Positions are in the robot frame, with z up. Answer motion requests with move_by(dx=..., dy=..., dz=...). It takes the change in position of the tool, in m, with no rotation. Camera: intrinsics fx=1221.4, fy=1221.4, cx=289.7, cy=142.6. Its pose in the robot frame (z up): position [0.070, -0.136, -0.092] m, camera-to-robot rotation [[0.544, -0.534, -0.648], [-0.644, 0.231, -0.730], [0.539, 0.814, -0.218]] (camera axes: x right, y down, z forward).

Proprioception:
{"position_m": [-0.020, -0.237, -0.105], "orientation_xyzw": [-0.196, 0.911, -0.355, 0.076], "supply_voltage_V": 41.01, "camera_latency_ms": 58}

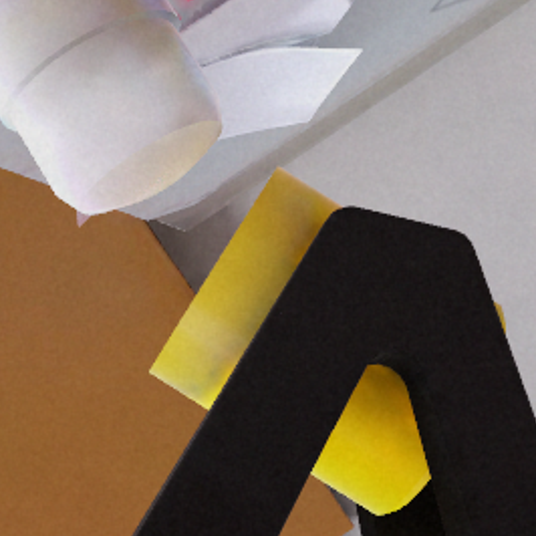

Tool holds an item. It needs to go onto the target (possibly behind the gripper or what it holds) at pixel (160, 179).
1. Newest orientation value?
[-0.196, 0.911, -0.355, 0.076]
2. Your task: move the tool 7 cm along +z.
move_by(dx=0.000, dy=0.000, dz=0.070)
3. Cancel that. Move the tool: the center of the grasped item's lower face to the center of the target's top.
move_by(dx=0.000, dy=0.000, dz=-0.012)
